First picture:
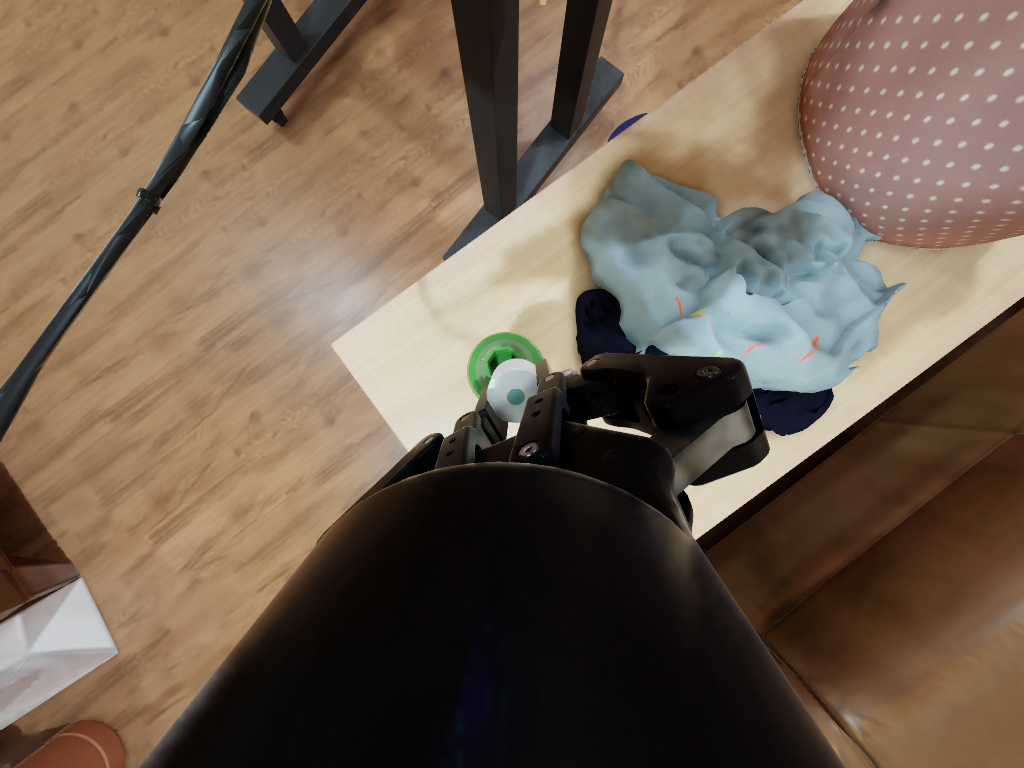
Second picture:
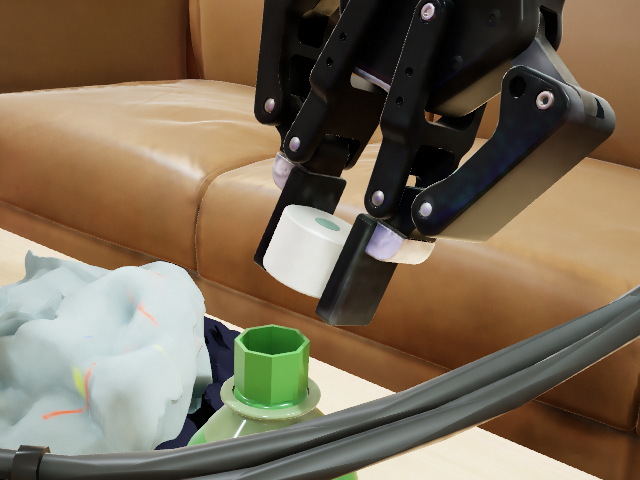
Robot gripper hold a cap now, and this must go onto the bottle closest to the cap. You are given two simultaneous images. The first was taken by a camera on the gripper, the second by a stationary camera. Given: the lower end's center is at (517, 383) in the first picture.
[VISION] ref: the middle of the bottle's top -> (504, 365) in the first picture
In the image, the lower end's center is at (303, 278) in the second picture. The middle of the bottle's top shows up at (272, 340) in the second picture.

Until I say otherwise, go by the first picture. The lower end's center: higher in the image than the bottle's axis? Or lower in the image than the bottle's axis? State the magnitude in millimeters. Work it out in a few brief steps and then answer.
Lower end at (517, 383), bottle at (504, 365)
Gap along the axis ≈ 18.0 mm
Pushed straight on, it lands at (516, 384)
Its miss has a component of 18.8 px toward the bottom of the picture
Scale that way ≈ 1.58 px/mm
Offset = 18.8 / 1.58 = 11.9 mm
So: Lower, 11.9 mm
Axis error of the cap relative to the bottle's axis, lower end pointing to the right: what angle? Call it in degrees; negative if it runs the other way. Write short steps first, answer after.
Lower end at (517, 383)
20 mm back along its center line: (515, 396)
If it were straight, that would be at (517, 382)
The difference has a component of 1.7 px to the left
At about 1.98 px/mm, that's 1.7 / 1.98 = 0.9 mm
Its back end leans asin(0.9 / 20) = 3° that way, so its lower end points to the right
So: 3
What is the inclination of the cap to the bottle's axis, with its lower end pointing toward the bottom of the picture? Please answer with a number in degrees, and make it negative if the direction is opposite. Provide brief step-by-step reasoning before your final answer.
Lower end at (517, 383)
20 mm back along its center line: (515, 396)
If it were straight, that would be at (517, 382)
The difference has a component of 13.7 px toward the bottom of the picture
At about 1.98 px/mm, that's 13.7 / 1.98 = 6.9 mm
Its back end leans asin(6.9 / 20) = 20° that way, so its lower end points toward the top of the picture
So: -20
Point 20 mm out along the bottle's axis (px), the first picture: (502, 362)
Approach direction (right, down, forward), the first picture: [0.00, 0.02, 1.00]
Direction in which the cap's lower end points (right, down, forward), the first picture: [0.05, -0.33, 0.94]
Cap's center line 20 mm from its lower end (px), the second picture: (326, 225)
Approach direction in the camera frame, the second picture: [-0.04, 0.94, 0.34]
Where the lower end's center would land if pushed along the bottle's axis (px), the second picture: (301, 327)
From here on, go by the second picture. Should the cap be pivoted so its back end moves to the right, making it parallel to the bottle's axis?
No
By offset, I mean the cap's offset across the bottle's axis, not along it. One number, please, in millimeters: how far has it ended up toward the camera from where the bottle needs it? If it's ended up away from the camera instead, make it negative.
-10.5 mm
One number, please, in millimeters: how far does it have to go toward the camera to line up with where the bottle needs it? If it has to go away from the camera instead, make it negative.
+10.5 mm
